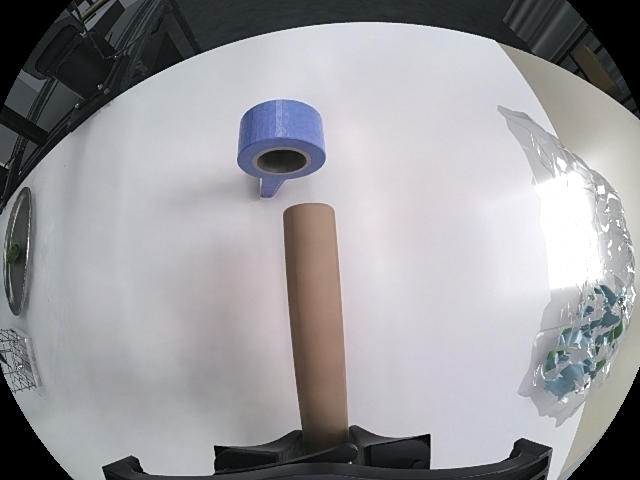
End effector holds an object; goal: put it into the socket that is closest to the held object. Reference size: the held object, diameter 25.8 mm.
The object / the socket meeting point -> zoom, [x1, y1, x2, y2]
[160, 120, 440, 400]
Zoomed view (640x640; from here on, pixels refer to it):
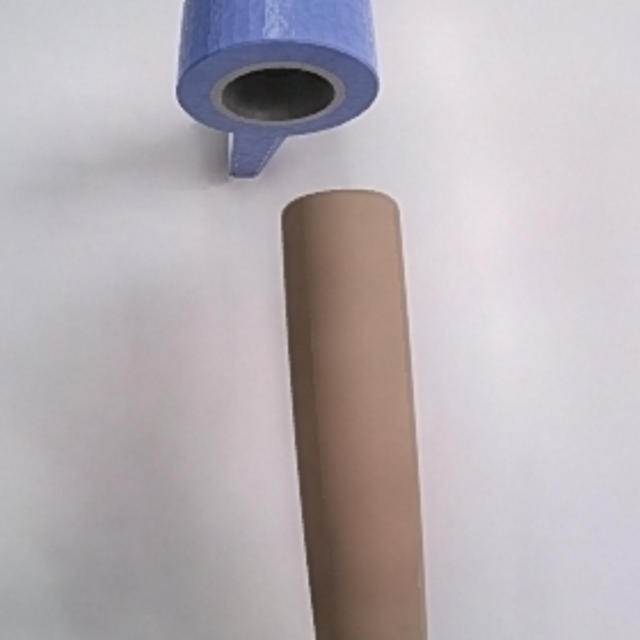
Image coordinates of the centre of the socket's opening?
(278, 96)
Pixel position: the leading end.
(339, 202)
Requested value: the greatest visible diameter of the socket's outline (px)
115
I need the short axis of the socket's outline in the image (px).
53
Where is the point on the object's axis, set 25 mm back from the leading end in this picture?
(347, 316)
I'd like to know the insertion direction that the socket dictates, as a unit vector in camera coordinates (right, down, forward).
[-0.07, -0.99, 0.15]
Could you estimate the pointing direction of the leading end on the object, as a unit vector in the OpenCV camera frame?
[-0.07, -0.99, 0.12]
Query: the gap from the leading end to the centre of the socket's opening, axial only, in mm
27.0
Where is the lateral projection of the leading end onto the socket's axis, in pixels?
(281, 206)
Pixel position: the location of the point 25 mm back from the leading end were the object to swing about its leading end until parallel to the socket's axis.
(347, 316)
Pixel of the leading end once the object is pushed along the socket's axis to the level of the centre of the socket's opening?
(332, 93)
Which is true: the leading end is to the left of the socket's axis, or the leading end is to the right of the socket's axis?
Right
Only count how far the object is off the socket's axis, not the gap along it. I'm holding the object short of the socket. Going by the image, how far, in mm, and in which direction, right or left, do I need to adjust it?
12.8 mm, left
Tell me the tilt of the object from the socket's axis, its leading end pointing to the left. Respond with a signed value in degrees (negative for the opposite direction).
0
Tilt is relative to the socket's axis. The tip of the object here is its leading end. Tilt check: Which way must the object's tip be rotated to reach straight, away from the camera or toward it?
The tip must be rotated 2° away from the camera.
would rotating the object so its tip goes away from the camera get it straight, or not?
yes
